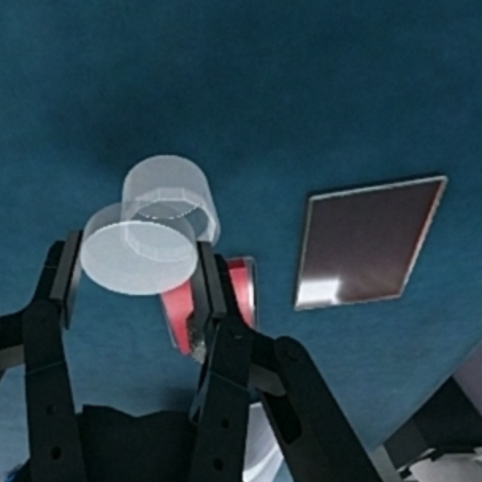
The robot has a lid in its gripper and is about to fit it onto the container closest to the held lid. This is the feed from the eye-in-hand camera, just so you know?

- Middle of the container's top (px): [169, 232]
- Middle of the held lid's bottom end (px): [138, 241]
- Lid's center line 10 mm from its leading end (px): [138, 258]
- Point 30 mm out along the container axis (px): [175, 283]
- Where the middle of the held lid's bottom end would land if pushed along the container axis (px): [138, 227]
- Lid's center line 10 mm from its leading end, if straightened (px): [138, 258]
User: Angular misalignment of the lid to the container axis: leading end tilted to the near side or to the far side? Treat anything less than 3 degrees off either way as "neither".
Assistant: neither
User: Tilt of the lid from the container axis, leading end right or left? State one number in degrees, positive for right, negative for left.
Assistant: 1
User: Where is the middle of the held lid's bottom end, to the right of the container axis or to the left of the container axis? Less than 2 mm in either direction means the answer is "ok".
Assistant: Left
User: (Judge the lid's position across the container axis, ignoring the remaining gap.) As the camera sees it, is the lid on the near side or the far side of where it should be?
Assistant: the near side
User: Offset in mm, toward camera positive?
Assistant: 4.7 mm
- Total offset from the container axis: 16.3 mm
